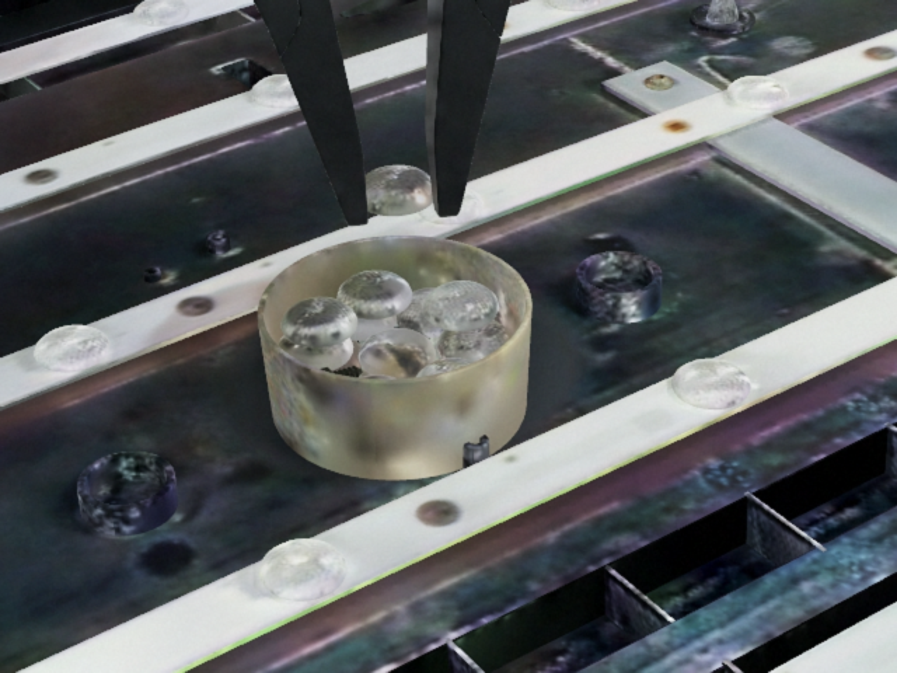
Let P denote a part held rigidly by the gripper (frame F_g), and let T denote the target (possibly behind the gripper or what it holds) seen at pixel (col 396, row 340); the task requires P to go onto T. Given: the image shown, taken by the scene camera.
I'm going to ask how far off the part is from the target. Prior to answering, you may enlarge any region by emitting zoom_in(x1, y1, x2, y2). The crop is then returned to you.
zoom_in(240, 120, 590, 470)
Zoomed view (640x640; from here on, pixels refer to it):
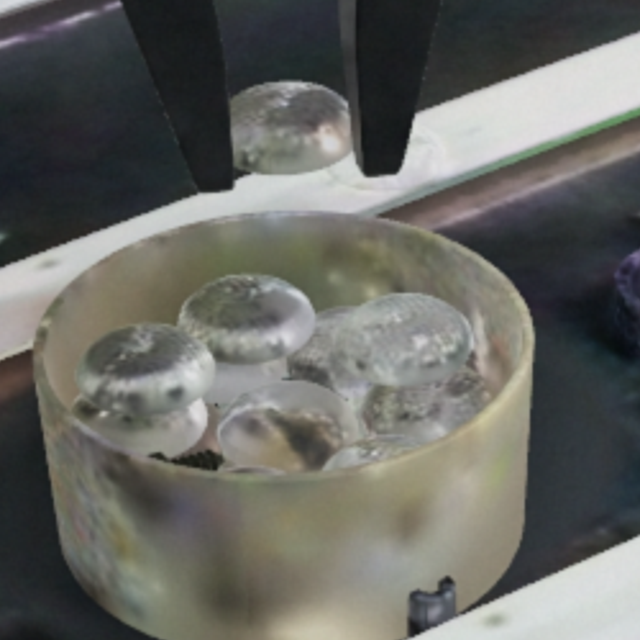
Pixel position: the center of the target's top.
(286, 403)
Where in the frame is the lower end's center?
(286, 139)
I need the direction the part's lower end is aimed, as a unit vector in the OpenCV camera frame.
[0.04, 0.83, 0.55]
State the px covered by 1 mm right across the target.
9.0
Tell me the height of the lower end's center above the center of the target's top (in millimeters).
35.3 mm
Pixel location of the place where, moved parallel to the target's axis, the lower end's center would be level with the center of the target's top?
(299, 420)
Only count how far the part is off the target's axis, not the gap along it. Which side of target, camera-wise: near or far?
Near.
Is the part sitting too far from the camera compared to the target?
No
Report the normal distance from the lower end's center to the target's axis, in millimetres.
3.8 mm
